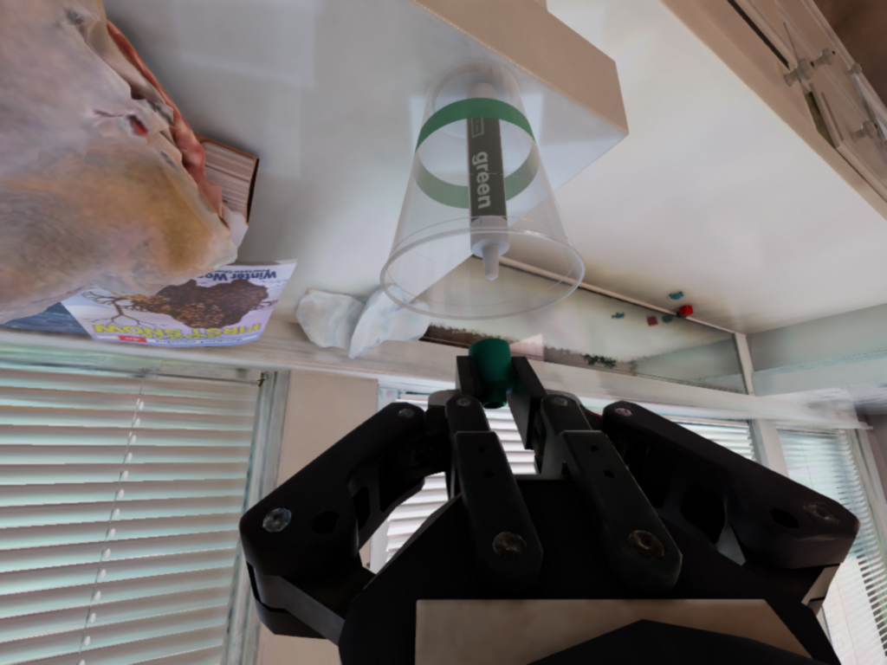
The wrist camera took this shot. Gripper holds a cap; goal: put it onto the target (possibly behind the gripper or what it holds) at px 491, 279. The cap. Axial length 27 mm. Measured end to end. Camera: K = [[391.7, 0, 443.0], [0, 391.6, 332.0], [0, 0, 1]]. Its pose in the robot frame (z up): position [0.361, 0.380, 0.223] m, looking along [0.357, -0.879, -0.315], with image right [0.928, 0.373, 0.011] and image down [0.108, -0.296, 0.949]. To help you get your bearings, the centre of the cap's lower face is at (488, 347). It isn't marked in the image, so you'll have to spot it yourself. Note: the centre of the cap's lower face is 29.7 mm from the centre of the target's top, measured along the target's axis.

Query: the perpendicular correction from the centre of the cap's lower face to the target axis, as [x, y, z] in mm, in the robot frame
[-0.8, 7.5, 0.0]
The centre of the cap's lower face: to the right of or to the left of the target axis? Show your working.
Leading end at (488, 347), target at (491, 279)
Gap along the axis ≈ 29.7 mm
Pushed straight on, it lands at (485, 286)
Its miss has a component of 6.6 px left
Scale that way ≈ 2.19 px/mm
Offset = 6.6 / 2.19 = 3.0 mm
Final answer: Left
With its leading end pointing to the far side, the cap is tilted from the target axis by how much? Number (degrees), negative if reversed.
13
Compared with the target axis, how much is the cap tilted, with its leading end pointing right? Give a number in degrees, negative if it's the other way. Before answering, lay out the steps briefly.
Leading end at (488, 347)
20 mm back along its center line: (492, 388)
If it were straight, that would be at (490, 391)
The difference has a component of 1.8 px right
At about 2.38 px/mm, that's 1.8 / 2.38 = 0.8 mm
Its tail end leans asin(0.8 / 20) = 2° that way, so its leading end points left
Final answer: -2
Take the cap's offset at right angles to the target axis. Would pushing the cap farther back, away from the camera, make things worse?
Yes
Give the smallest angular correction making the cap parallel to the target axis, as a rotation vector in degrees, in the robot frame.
[12, 4, 0]
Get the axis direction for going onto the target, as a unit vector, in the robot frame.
[0.00, 0.00, -1.00]
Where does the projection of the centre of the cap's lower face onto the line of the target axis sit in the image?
(495, 342)
